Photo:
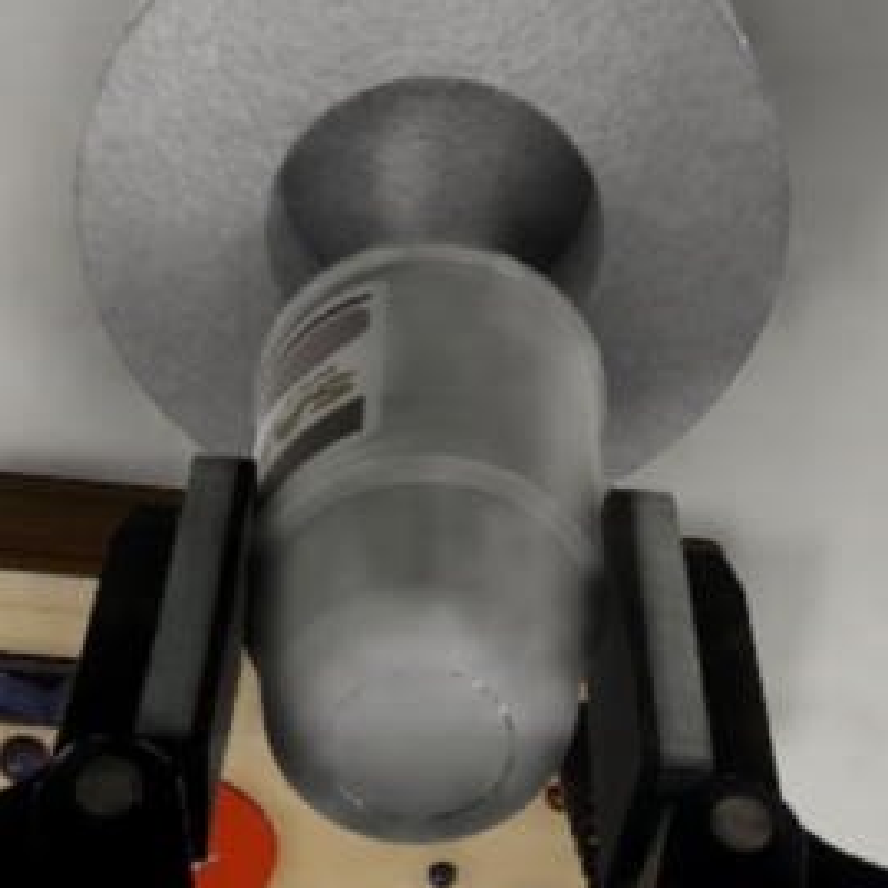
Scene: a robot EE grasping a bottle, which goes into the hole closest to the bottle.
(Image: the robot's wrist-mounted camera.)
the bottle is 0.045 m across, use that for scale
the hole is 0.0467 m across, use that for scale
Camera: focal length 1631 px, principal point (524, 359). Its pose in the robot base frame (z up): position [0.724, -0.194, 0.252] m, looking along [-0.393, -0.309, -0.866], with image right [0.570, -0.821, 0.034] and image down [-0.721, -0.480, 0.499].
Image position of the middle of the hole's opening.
(435, 237)
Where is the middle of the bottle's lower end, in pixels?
(431, 400)
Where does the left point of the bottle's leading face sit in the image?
(255, 396)
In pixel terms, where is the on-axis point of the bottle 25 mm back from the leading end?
(430, 497)
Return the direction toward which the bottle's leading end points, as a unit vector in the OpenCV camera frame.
[-0.05, -0.42, 0.90]
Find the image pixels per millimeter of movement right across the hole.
7.3
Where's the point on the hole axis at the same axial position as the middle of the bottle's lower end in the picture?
(432, 319)
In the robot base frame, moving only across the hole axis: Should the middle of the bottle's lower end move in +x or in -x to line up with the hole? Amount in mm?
10.1 mm +x
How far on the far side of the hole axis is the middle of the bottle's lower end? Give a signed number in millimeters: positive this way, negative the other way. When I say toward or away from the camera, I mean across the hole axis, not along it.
12.0
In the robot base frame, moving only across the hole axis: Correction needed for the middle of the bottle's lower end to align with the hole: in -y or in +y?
+y
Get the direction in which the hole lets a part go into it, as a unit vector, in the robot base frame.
[0.00, 0.00, -1.00]
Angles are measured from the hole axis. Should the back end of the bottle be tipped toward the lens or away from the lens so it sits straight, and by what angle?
Away from the lens, 5°
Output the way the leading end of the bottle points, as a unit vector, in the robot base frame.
[-0.08, -0.04, -1.00]
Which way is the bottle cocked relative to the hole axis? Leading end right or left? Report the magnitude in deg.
1° left
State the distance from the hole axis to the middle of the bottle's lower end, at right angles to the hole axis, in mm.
12.0
